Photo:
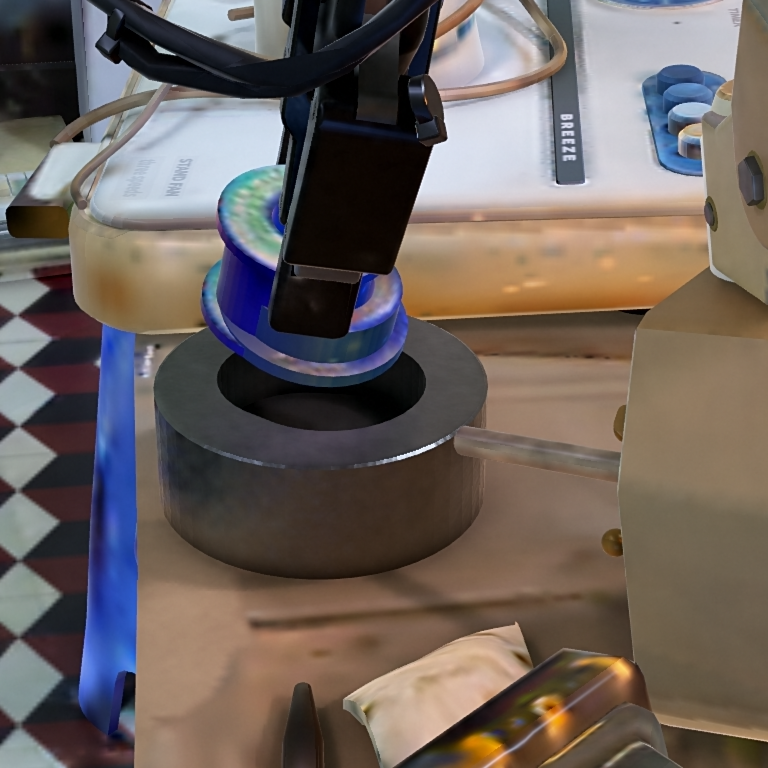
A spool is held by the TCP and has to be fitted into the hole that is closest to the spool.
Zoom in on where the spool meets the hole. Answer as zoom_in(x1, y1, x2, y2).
zoom_in(90, 190, 520, 620)
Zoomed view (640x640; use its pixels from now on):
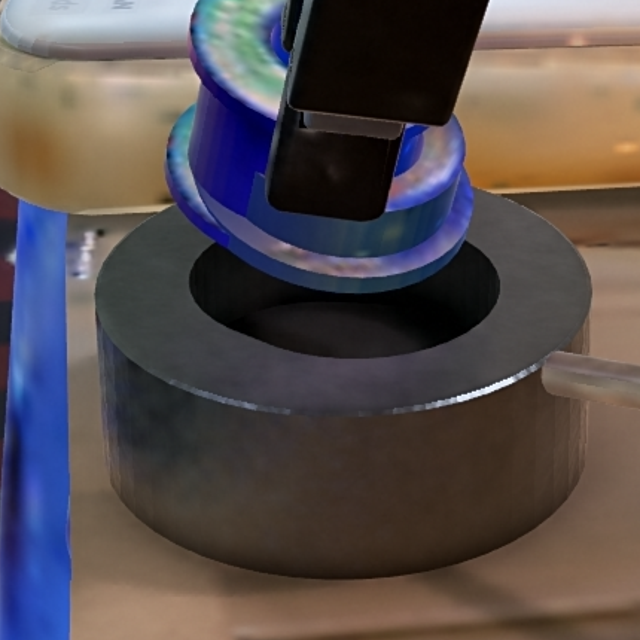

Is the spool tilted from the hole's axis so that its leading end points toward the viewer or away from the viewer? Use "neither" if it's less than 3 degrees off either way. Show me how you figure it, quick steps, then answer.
If it were straight, the spool would be seen about 62° from end-on
It's seen about 50° from end-on
Its back end leans 62 - 50 = 12° toward the viewer, so its leading end points away from the viewer
Answer: away

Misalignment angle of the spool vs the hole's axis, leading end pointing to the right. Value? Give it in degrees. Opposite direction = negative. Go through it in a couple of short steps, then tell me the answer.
Leading end at (315, 192)
10 mm back along its center line: (326, 152)
If it were straight, that would be at (315, 145)
The difference has a component of 11.0 px to the right
At about 5.32 px/mm, that's 11.0 / 5.32 = 2.1 mm
Its back end leans asin(2.1 / 10) = 12° that way, so its leading end points to the left
Answer: -12
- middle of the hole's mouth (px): (343, 282)
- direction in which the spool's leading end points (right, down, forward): [-0.22, 0.72, 0.65]
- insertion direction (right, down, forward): [0.00, 0.87, 0.50]
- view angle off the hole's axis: 60 degrees

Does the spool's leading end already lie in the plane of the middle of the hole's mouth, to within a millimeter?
no
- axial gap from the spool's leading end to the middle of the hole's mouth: 19.4 mm
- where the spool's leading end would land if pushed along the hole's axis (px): (317, 280)
